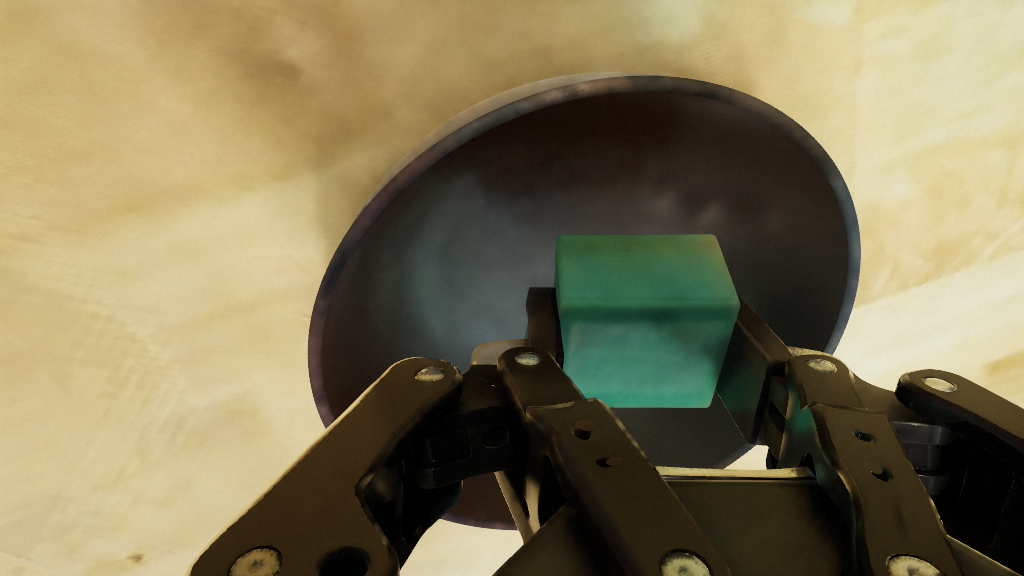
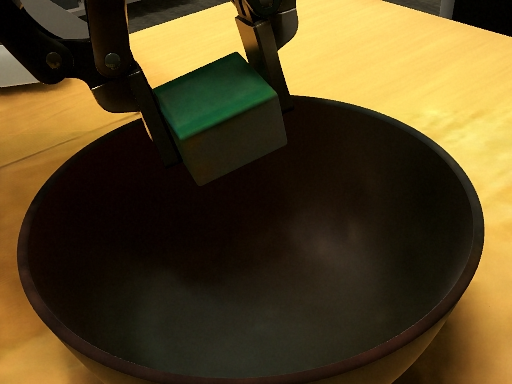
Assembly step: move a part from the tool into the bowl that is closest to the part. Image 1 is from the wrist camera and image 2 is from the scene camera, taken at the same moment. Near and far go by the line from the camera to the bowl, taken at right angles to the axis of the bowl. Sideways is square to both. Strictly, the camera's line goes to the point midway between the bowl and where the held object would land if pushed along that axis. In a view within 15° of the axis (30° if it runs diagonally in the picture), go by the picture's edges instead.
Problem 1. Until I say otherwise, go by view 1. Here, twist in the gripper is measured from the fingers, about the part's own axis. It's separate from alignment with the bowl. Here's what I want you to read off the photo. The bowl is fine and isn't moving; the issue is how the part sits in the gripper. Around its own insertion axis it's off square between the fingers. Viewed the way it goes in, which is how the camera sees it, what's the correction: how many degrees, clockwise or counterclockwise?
2 degrees clockwise

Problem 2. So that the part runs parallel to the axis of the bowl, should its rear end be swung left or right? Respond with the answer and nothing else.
Right

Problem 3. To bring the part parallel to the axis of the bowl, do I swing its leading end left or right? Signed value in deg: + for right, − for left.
-13

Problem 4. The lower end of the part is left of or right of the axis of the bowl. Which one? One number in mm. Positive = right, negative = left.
+16.2

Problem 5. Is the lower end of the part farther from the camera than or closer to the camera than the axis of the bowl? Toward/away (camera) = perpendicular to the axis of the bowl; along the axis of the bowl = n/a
Closer

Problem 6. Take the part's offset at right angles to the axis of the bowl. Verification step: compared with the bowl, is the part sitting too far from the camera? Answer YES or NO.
NO

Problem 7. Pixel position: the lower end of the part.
(627, 287)

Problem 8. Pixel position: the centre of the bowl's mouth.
(599, 358)

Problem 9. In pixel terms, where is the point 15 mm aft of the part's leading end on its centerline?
(635, 327)

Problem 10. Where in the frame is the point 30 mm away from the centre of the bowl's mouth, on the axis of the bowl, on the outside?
(633, 432)

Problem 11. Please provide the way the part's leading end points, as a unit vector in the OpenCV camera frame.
[0.01, -0.67, 0.75]

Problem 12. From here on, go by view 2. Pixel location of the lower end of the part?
(225, 140)

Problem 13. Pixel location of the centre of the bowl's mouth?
(248, 195)

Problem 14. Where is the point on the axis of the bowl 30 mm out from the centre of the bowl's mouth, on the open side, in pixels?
(242, 126)

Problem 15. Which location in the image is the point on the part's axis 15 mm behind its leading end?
(216, 112)

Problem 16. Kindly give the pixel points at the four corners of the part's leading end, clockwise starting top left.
(167, 137), (249, 98), (289, 145), (198, 189)

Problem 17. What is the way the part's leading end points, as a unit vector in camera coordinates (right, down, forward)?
[0.20, 0.67, 0.72]

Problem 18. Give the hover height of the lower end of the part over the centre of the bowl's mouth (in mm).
6.9

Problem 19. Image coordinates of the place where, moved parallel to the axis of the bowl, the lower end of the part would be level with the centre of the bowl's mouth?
(227, 155)

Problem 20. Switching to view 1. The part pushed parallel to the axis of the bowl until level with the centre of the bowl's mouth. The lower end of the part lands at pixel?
(619, 273)

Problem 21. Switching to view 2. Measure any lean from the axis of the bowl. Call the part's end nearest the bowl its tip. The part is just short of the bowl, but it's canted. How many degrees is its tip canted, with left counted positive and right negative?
-9°

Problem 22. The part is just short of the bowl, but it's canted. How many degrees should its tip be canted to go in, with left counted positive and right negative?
+9°
